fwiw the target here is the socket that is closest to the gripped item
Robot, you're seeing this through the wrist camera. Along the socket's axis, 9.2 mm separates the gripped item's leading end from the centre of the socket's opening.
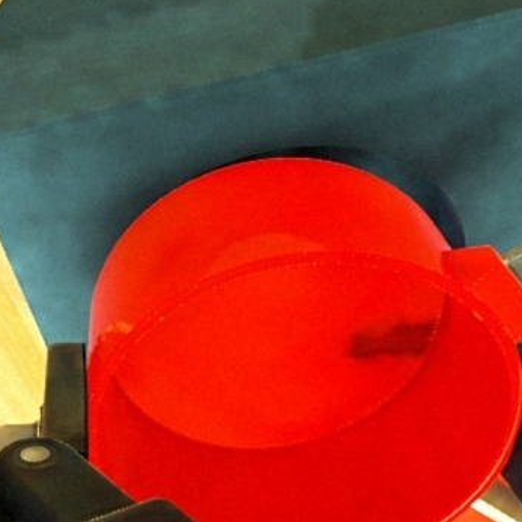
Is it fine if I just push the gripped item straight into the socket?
Not yet. Swing the gripped item's back end 12.1° to the far side, pivoting on its leading end. Shift the gripped item 3.6 mm right and 4.1 mm to the far side. Then slide it straight in.
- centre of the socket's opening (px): (280, 293)
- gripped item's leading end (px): (267, 316)
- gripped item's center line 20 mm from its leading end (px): (283, 380)
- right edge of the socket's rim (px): (465, 246)
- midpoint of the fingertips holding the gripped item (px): (277, 373)
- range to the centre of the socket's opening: 19.5 cm
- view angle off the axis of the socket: 47.5°
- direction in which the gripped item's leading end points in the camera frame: [0.02, -0.59, 0.81]
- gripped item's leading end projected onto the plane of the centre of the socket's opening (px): (259, 284)
